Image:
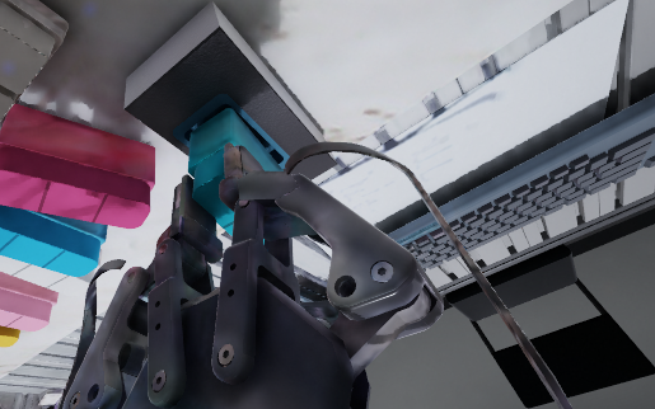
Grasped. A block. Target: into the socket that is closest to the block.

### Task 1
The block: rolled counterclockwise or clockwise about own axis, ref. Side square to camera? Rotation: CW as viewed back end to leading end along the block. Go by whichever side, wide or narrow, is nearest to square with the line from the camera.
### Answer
Counterclockwise

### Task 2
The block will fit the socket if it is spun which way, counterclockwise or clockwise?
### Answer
counterclockwise

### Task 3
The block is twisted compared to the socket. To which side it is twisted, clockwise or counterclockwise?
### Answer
Clockwise

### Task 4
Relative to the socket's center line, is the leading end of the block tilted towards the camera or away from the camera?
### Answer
Away

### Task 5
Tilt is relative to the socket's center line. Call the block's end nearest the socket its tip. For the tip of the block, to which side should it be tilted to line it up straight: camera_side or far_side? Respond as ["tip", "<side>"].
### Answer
["tip", "camera_side"]
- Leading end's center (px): [239, 154]
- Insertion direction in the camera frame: [-0.17, -0.71, 0.68]
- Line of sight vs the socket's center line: 43 degrees
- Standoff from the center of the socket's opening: 7.0 mm
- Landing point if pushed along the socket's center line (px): [237, 147]
